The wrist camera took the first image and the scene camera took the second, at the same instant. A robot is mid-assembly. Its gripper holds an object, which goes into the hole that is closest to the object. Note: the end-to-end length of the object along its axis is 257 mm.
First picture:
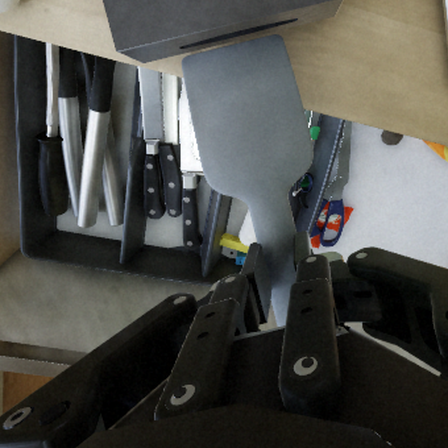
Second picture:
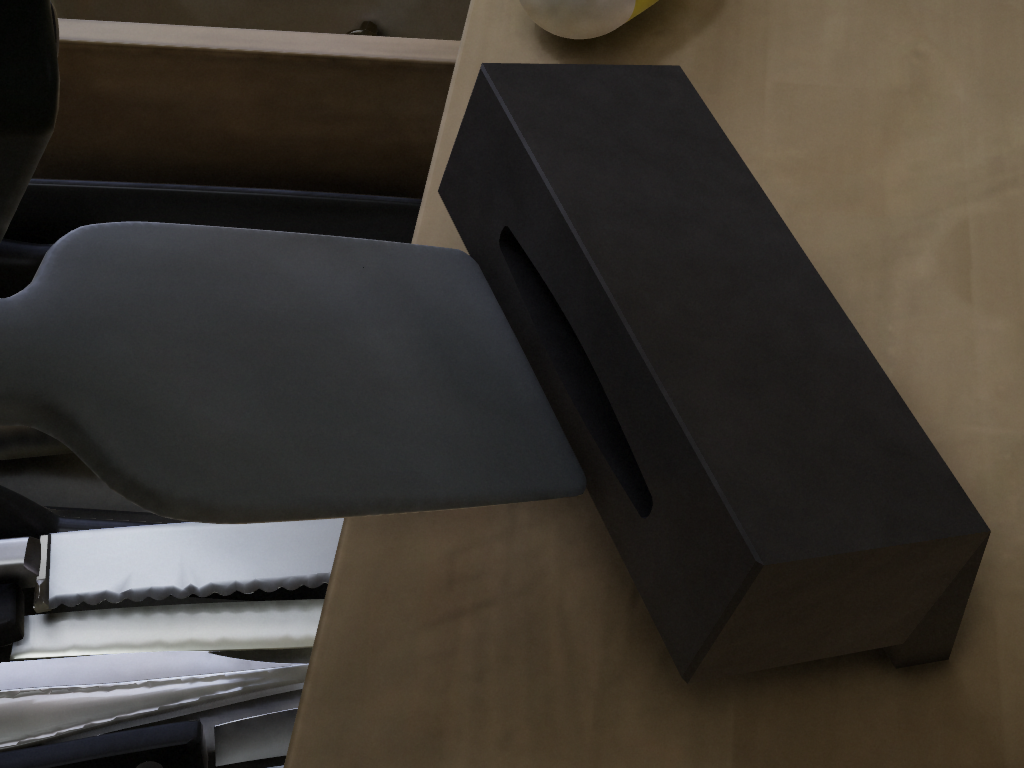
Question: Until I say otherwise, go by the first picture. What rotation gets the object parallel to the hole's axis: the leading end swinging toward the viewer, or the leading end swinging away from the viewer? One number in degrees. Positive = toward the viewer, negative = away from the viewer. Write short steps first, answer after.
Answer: If it were straight, the object would be seen about 75° from end-on
It's seen about 69° from end-on
Its tail end leans 75 - 69 = 6° toward the viewer, so its leading end points away from the viewer
Final answer: 6

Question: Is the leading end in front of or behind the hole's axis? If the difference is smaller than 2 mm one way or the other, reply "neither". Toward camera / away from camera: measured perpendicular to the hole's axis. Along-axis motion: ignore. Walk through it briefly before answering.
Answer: The first picture: leading end at (230, 44), hole at (238, 33)
The second picture: leading end at (529, 364), hole at (571, 362)
Let g be the gap along the axis, d the offset away from the first picture's camera, and s the offset to the right in the first picture
s ≈ -5.5 mm
In the first picture it looks 4.5 mm out along the axis: 0.96 g + 0.28 d = 4.5
In the second picture it looks -0.2 mm across the axis (down is positive): 0.61 d + 0.8 s = -0.2
Solving: g = 2.7 mm, d = 6.9 mm
Final answer: behind

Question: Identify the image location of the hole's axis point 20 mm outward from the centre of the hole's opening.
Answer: (248, 72)

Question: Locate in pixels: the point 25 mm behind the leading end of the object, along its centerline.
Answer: (242, 90)

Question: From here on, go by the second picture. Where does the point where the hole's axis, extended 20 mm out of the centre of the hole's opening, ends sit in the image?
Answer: (455, 371)

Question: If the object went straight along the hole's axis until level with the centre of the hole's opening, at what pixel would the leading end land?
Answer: (544, 363)

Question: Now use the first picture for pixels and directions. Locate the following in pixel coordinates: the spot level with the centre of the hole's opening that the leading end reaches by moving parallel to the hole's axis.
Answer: (229, 39)

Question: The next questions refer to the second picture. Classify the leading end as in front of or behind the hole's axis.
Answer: behind

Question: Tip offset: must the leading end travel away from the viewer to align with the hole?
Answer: no
